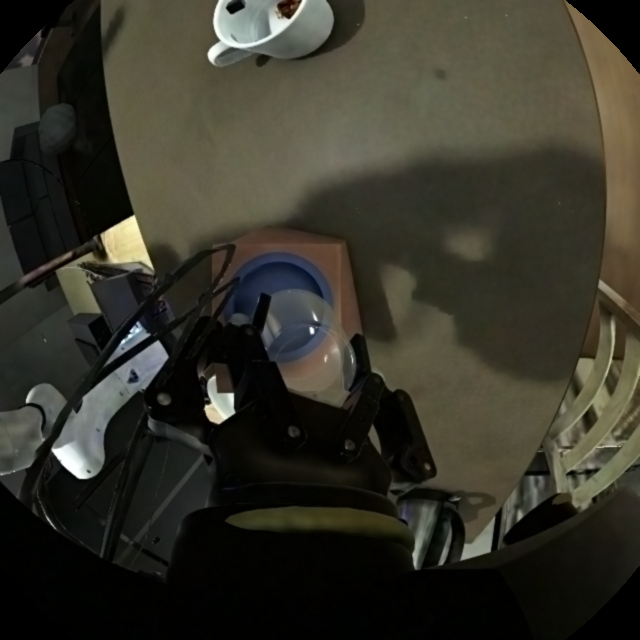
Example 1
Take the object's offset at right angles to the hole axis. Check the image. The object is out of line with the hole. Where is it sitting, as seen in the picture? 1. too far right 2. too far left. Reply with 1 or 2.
1

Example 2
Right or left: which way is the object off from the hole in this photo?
It's off to the right.

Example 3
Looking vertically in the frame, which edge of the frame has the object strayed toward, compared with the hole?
The bottom edge

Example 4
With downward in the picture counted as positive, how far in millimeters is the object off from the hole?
+23 mm

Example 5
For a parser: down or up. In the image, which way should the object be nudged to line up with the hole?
up

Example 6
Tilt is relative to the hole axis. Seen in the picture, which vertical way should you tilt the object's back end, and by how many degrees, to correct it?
Up, 6°

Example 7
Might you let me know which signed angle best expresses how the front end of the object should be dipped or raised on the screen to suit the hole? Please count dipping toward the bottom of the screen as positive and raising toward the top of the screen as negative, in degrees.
+6°

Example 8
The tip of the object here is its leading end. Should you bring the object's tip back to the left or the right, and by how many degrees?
The right, 3°

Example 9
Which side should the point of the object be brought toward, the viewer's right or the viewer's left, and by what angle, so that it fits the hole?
The viewer's right, 3°

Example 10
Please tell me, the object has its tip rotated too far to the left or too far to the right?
Too far to the left.
